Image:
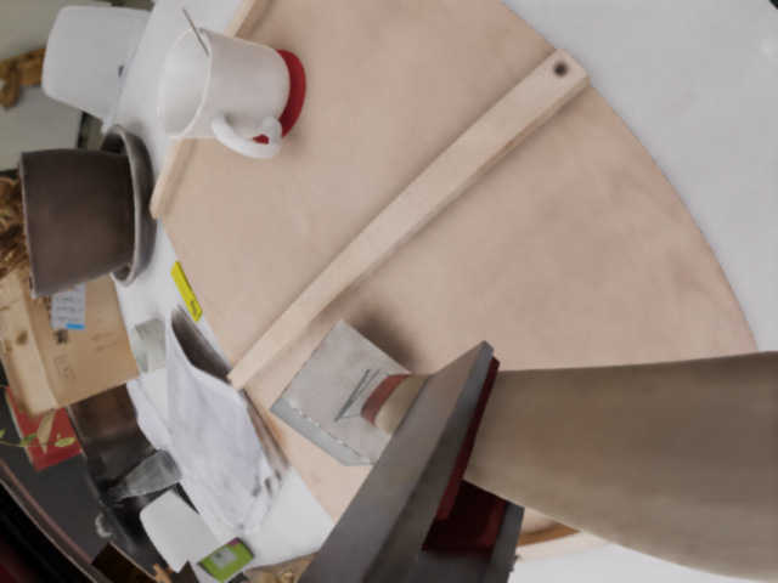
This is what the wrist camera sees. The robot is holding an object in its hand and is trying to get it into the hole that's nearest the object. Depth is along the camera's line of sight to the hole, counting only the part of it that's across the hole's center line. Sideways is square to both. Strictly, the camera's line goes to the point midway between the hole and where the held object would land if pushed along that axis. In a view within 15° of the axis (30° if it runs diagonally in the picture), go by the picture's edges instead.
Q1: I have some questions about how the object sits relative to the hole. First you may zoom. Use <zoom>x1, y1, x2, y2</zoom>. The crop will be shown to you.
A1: <zoom>300, 270, 510, 480</zoom>
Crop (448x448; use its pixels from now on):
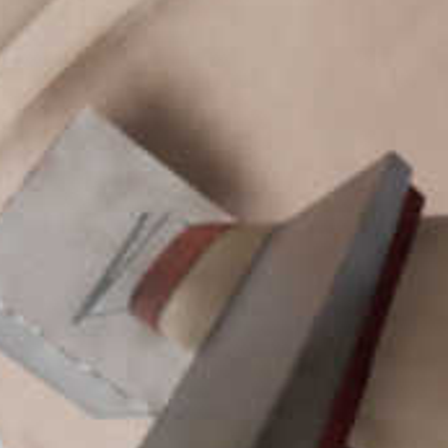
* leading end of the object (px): (128, 261)
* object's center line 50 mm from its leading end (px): (168, 273)
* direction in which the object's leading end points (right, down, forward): [-0.25, 0.20, 0.95]
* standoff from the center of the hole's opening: 8.1 mm
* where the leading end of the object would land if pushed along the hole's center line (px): (118, 266)
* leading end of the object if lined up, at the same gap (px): (122, 261)
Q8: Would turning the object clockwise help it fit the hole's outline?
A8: No.
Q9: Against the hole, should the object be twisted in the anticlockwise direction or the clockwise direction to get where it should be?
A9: anticlockwise
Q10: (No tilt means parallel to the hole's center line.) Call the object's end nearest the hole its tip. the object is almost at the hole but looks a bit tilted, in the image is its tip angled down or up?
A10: its tip is angled up.
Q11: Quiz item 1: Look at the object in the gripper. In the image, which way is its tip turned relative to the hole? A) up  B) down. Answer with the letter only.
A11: A
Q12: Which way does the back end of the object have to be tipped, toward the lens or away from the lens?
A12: Away from the lens
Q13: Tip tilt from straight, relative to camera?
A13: 16° away from the camera.
